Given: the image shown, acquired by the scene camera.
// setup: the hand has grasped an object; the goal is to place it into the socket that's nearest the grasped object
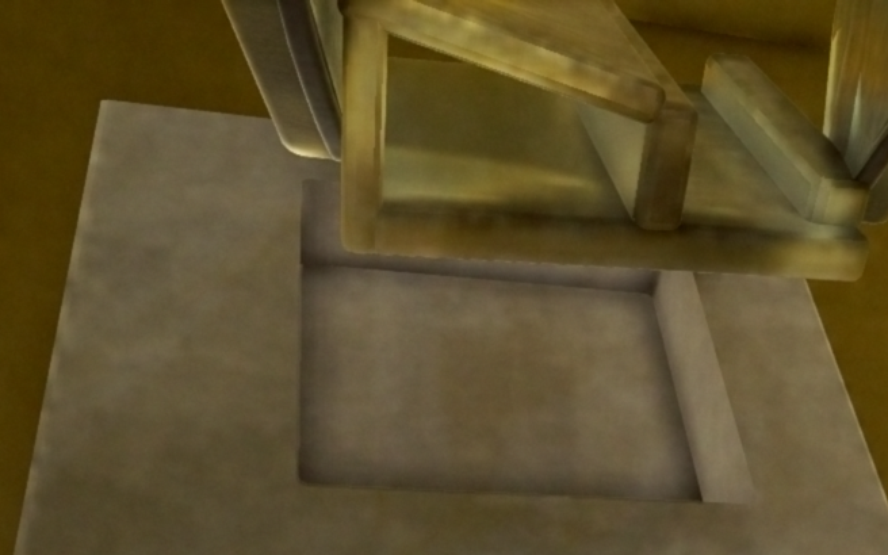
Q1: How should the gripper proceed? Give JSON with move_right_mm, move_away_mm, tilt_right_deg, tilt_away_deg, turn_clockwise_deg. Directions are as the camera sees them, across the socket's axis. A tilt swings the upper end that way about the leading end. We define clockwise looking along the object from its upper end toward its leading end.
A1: {"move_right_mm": -1.9, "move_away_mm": -1.2, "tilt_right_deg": 7, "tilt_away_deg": -15, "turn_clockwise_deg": -1}
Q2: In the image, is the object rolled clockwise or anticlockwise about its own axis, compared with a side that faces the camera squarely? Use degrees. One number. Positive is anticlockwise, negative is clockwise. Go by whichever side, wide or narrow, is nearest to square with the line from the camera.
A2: 11.0
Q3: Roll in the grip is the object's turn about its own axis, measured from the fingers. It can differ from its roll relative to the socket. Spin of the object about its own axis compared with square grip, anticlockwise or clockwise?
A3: Anticlockwise
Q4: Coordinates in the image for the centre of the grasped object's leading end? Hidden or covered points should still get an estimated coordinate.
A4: [572, 177]
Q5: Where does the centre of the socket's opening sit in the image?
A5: [515, 330]
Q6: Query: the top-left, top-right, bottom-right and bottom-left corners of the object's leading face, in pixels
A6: [341, 90], [730, 123], [863, 286], [340, 256]
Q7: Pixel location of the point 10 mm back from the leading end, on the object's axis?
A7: [586, 65]
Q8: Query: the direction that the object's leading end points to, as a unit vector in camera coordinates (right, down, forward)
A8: [-0.13, 0.81, 0.57]
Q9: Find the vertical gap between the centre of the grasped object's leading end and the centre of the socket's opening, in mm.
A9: 19
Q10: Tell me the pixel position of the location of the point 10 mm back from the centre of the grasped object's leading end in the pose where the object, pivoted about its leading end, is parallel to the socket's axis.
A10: [596, 79]
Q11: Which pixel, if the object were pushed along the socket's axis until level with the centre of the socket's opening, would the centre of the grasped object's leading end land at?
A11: [535, 328]
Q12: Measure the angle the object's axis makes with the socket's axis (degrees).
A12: 16.2
